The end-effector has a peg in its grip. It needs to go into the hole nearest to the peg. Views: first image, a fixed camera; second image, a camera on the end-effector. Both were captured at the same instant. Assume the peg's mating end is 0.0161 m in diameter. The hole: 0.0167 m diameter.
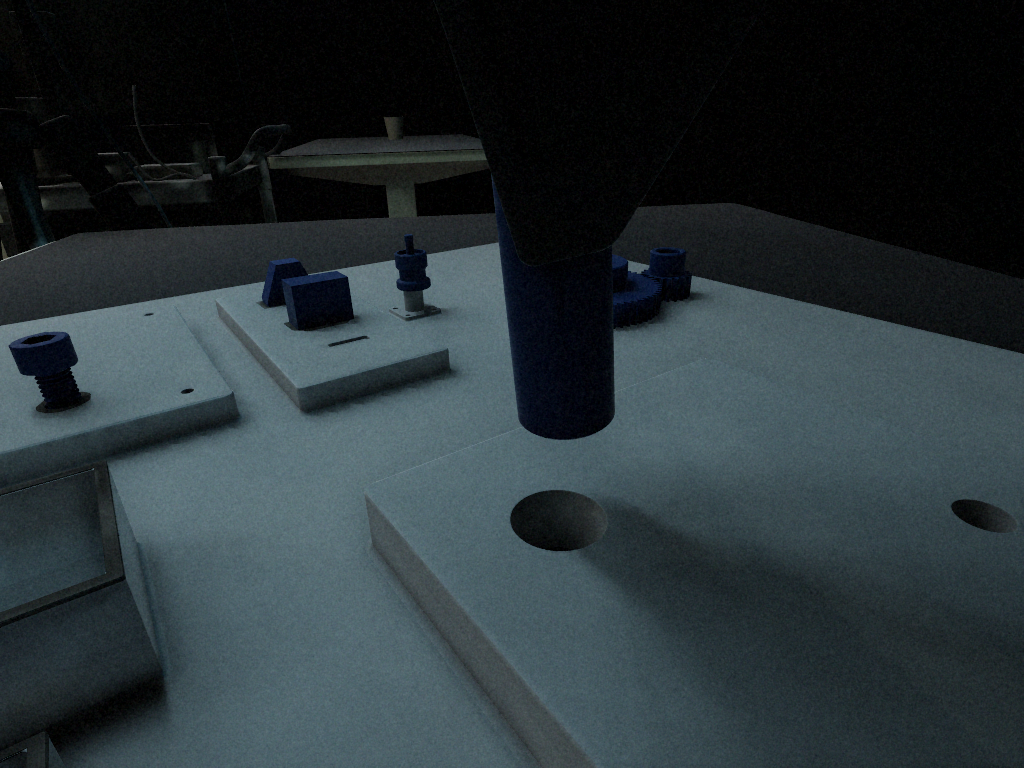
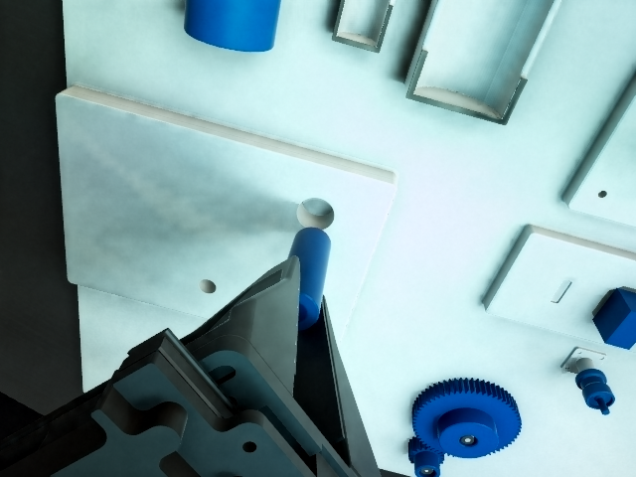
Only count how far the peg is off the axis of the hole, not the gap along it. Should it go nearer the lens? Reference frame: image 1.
Yes
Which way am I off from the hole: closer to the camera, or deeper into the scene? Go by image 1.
Deeper into the scene.
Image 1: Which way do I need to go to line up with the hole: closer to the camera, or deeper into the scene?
Closer to the camera.
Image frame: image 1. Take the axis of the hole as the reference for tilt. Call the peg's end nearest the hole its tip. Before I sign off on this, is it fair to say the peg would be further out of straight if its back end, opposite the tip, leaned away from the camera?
No
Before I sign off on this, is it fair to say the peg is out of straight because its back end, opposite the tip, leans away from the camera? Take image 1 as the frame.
No
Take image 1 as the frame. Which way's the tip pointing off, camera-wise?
Away from the camera.
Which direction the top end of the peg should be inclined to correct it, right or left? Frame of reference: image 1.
It should be inclined to the right.
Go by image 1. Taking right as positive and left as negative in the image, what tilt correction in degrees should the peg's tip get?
-3.9°
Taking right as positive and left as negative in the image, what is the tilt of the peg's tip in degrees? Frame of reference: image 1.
3.9°
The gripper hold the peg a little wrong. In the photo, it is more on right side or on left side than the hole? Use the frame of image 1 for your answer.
Right side
